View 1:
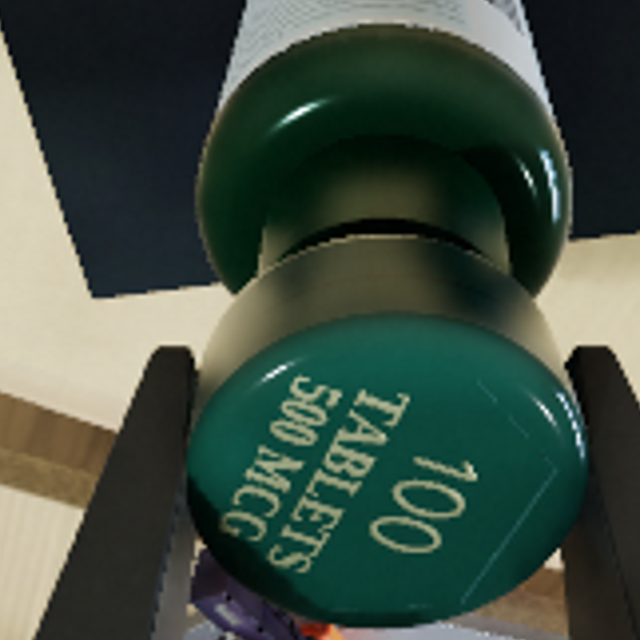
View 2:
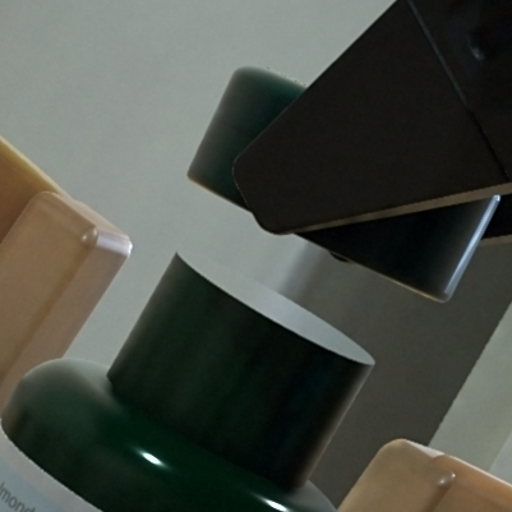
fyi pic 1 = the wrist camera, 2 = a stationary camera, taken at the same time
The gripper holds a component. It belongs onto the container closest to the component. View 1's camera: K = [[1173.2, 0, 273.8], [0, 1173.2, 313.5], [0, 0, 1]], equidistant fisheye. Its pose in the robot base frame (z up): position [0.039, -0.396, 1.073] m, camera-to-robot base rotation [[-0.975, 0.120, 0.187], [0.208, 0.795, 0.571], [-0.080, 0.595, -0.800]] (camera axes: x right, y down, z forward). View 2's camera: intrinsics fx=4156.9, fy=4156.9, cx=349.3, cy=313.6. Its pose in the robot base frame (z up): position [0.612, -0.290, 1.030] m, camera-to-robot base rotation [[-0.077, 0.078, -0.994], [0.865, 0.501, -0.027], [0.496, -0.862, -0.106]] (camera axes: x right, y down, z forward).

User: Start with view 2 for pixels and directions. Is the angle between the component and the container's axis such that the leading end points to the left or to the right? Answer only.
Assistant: Right
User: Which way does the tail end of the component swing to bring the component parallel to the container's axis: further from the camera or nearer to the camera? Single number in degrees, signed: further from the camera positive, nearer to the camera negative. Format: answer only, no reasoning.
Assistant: -4
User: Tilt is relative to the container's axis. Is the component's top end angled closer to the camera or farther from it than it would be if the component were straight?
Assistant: It's angled farther from the camera.
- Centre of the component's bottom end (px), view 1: (380, 392)
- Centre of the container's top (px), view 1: (383, 331)
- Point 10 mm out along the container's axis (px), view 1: (383, 387)
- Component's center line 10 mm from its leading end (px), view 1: (385, 449)
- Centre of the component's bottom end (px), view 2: (315, 241)
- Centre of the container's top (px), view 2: (276, 306)
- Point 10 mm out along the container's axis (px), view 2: (312, 242)
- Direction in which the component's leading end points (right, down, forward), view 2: [-0.44, 0.90, 0.03]
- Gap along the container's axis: 10 mm
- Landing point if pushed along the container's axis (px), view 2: (277, 307)
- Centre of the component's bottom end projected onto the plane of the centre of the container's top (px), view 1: (381, 333)
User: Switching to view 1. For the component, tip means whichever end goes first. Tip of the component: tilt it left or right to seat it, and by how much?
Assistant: Right by 3°
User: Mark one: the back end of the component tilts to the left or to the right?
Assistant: right
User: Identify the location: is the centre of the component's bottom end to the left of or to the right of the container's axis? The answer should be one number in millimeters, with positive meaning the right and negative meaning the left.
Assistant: 0
